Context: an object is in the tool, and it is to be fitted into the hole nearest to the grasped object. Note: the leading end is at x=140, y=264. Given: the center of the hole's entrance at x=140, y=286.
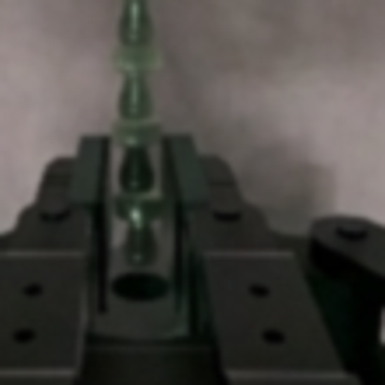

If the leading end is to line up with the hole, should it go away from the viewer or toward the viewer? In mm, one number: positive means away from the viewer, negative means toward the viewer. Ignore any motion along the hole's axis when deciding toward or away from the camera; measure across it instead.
-3.8

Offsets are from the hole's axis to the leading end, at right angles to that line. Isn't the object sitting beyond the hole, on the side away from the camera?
Yes

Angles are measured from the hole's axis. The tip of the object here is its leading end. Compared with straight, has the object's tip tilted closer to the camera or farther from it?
Closer to the camera.

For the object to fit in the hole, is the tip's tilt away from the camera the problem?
No

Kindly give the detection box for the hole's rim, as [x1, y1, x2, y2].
[109, 272, 171, 301]

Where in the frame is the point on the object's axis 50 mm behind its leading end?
x=137, y=40

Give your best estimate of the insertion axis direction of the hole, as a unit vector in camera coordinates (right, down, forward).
[0.02, 0.98, 0.18]

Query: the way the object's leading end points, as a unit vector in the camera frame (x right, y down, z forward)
[0.02, 1.00, 0.06]

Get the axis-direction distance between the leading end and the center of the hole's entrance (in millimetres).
3.1 mm

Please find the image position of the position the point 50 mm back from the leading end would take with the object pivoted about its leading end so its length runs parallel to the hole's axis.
x=138, y=42

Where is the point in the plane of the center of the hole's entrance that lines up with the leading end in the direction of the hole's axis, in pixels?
x=140, y=278

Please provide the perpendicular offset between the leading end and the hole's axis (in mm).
3.8 mm
